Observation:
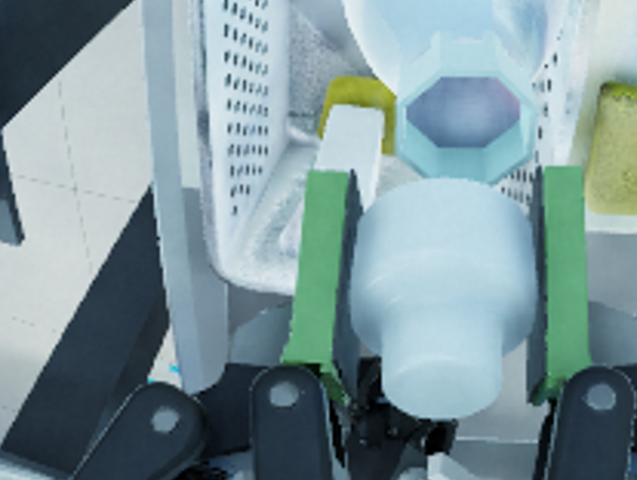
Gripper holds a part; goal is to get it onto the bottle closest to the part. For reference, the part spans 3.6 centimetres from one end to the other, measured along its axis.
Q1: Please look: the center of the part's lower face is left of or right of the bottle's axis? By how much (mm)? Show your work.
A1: Leading end at x=443, y=241, bottle at x=466, y=133
Gap along the axis ≈ 10.1 mm
Pushed straight on, it lands at x=443, y=210
Its miss has a component of 24.7 px left
Scale that way ≈ 5.01 px/mm
Offset = 24.7 / 5.01 = 4.9 mm
Answer: 4.9 mm left
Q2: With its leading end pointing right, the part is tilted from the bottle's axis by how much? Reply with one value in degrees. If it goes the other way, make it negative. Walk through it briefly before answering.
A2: Leading end at x=443, y=241
30 mm back along its center line: x=442, y=364
If it were straight, that would be at x=443, y=358
The difference has a component of 1.2 px left
At about 6.18 px/mm, that's 1.2 / 6.18 = 0.2 mm
Its back end leans asin(0.2 / 30) = 0° that way
Answer: 0
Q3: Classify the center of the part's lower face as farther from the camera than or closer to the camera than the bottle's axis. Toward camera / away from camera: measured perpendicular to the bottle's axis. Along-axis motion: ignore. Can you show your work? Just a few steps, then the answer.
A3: Leading end at x=443, y=241, bottle at x=466, y=133
Gap along the axis ≈ 10.1 mm
Pushed straight on, it lands at x=443, y=210
Its miss has a component of 75.9 px farther from the camera
Scale that way ≈ 4.03 px/mm
Offset = 75.9 / 4.03 = 18.8 mm
Answer: Farther
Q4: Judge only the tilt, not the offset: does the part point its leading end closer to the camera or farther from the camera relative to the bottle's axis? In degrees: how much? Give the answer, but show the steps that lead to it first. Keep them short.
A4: Leading end at x=443, y=241
30 mm back along its center line: x=442, y=364
If it were straight, that would be at x=443, y=358
The difference has a component of 5.5 px farther from the camera
At about 3.7 px/mm, that's 5.5 / 3.7 = 1.5 mm
Its back end leans asin(1.5 / 30) = 3° that way, so its leading end points closer to the camera
Answer: 3 degrees closer
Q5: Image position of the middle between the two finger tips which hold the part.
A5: x=444, y=200
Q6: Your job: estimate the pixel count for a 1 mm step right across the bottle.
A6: 5.2
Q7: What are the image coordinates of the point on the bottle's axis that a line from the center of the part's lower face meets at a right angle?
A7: x=468, y=162
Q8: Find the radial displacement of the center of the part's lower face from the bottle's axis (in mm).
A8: 19.5
